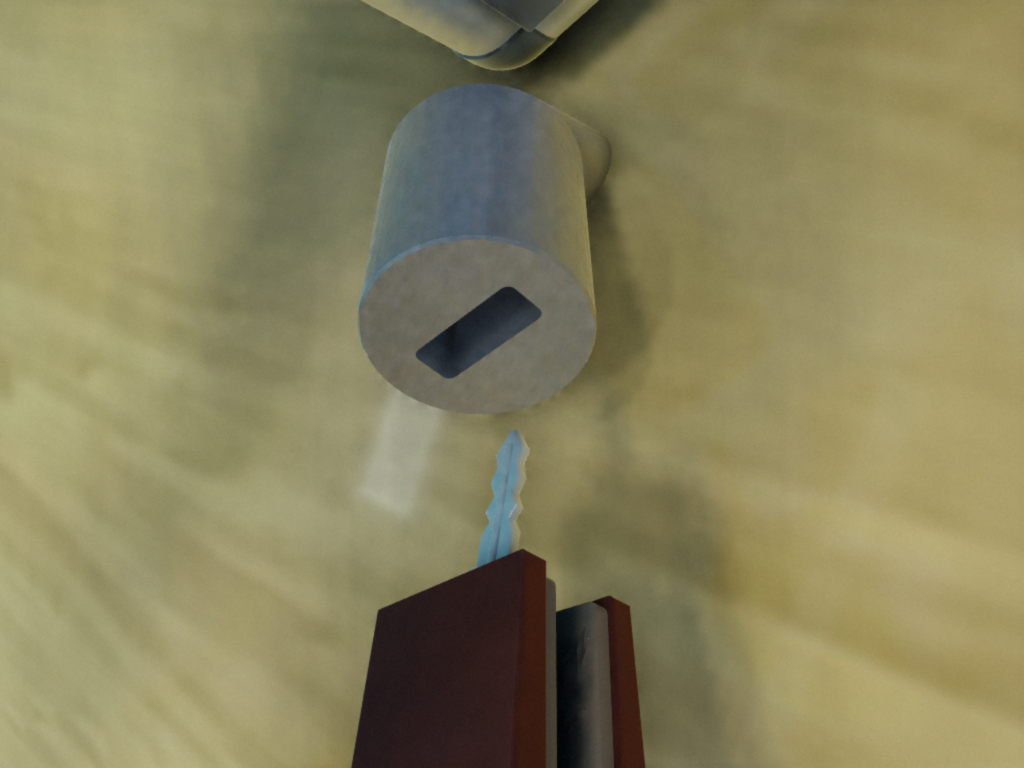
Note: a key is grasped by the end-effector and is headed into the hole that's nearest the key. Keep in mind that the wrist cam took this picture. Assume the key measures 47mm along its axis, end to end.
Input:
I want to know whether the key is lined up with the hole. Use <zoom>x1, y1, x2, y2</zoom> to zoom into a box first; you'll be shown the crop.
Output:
<zoom>360, 240, 730, 610</zoom>
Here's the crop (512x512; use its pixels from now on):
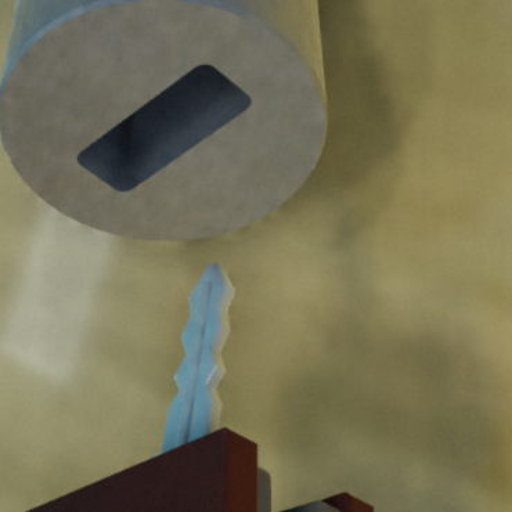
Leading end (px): (216, 265)
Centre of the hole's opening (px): (162, 131)
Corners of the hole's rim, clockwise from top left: (71, 158), (205, 59), (257, 102), (123, 195)
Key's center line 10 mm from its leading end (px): (201, 364)
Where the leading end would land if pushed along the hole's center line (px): (216, 199)
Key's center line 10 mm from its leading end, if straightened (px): (216, 351)
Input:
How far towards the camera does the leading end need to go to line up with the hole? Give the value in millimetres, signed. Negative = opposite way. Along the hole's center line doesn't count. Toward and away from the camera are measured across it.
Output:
8.8
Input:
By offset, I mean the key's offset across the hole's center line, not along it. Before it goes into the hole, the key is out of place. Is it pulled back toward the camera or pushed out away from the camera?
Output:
Pushed out
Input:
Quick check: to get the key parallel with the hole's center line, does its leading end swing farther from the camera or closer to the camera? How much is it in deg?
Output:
13 degrees farther
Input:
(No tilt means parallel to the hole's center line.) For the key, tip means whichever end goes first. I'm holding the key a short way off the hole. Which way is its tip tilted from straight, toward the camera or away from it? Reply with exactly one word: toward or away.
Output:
toward
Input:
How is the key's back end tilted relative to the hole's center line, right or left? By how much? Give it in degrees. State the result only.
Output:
7 degrees left
